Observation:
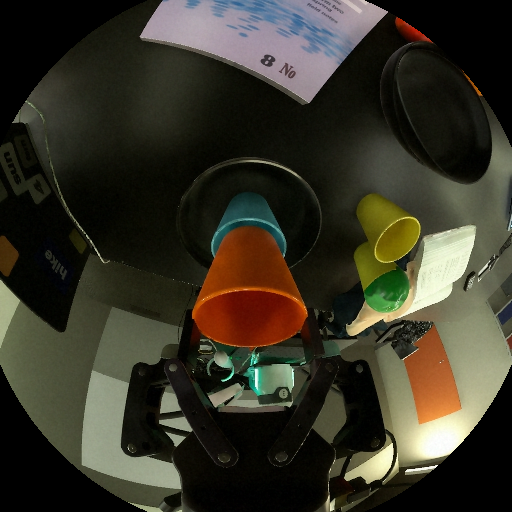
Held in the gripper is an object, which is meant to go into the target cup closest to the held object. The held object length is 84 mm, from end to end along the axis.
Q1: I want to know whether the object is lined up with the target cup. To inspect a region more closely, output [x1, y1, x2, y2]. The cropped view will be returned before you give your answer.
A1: [170, 140, 380, 350]
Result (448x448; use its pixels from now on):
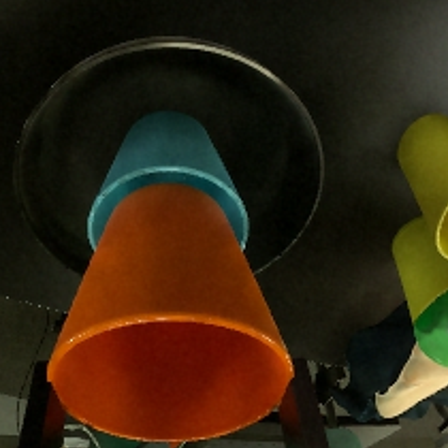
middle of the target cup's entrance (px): [168, 235]
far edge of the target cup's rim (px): [168, 285]
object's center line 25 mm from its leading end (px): [168, 269]
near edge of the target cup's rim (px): [167, 171]
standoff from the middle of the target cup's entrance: 6.1 mm
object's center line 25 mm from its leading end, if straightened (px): [168, 272]
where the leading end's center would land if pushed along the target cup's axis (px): [167, 223]
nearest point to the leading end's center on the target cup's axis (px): [168, 244]
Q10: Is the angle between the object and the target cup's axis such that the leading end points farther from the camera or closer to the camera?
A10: farther
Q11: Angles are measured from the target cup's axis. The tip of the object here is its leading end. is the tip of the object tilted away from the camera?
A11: yes
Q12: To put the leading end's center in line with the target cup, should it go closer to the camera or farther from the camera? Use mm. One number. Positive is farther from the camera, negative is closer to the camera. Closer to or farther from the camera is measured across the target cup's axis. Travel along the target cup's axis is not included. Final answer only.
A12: 7.6
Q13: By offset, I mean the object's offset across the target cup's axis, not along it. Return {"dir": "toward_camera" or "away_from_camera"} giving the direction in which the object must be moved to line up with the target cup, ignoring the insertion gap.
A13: {"dir": "away_from_camera"}
